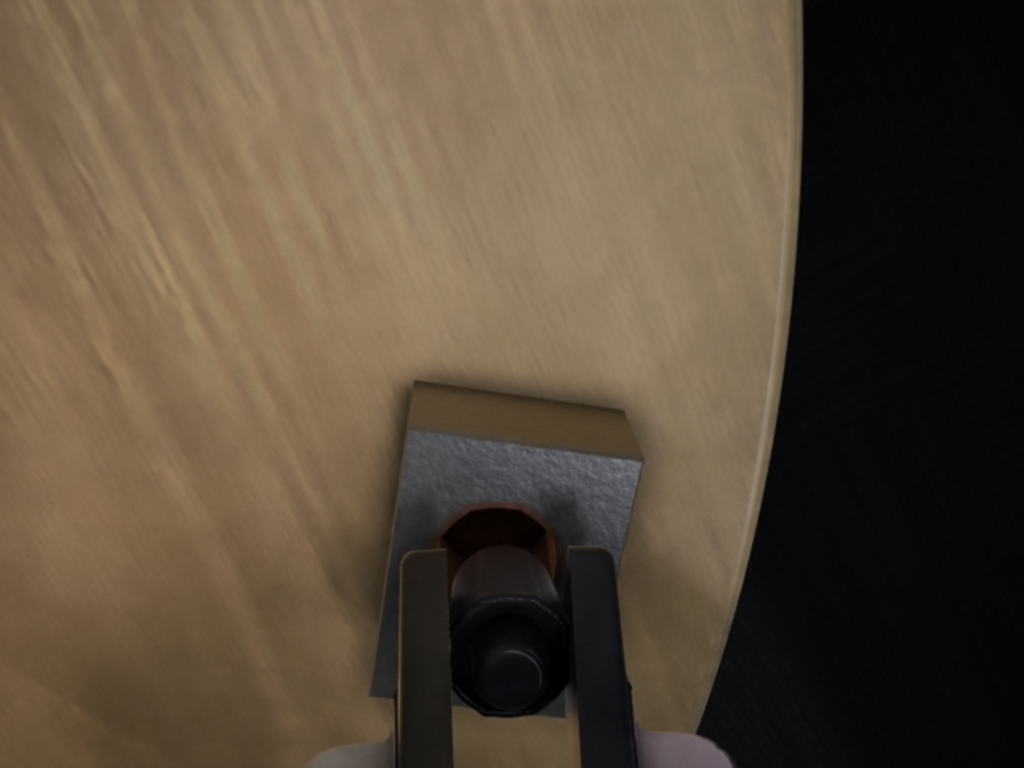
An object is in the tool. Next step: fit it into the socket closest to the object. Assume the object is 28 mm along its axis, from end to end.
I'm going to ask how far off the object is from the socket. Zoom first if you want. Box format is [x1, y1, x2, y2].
[340, 448, 660, 768]
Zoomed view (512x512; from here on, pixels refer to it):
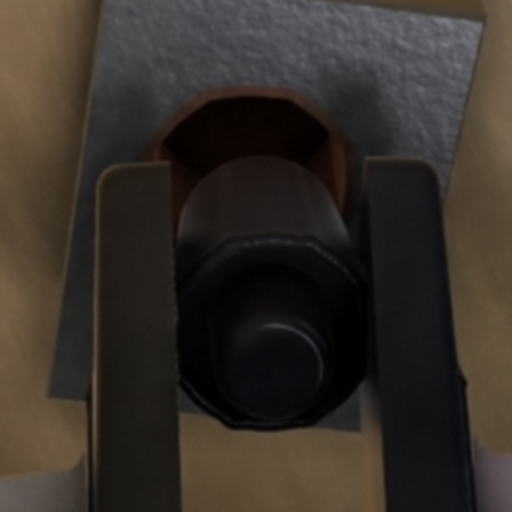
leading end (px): (259,230)
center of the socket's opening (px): (249,183)
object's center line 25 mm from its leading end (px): (272,349)
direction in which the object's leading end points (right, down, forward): [-0.06, -0.19, 0.98]
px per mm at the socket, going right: 9.7
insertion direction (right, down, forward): [-0.04, -0.33, 0.94]
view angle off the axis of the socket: 30°
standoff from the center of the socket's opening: 8.4 mm
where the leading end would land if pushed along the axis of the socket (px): (256,187)

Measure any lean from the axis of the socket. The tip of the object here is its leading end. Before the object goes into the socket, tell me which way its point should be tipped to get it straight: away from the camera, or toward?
Toward

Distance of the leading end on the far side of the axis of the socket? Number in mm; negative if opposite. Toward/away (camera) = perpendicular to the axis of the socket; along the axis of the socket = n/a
0.5
